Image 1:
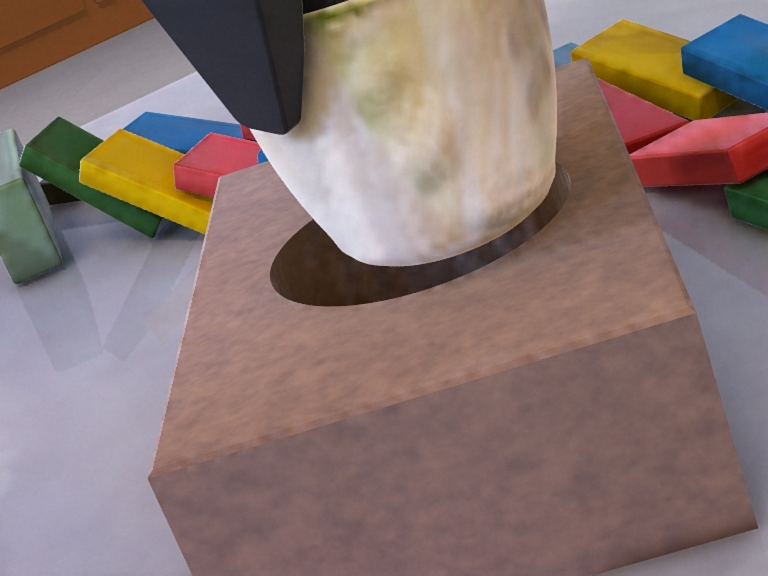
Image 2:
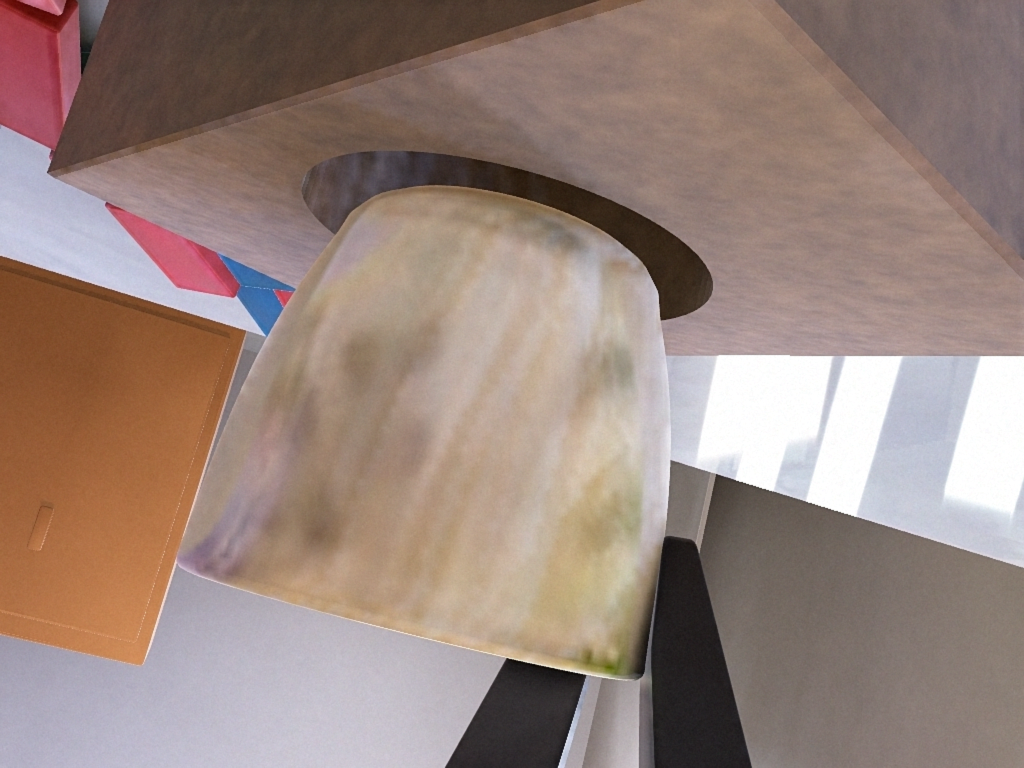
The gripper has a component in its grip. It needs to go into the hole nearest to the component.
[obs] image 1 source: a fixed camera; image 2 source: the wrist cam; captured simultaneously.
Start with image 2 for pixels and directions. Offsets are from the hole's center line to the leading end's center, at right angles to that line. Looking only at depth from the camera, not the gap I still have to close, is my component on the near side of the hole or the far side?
It's on the near side.
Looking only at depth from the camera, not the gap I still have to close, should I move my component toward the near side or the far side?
Toward the far side.
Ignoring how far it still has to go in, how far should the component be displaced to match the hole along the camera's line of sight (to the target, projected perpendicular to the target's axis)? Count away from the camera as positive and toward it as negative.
+10.5 mm
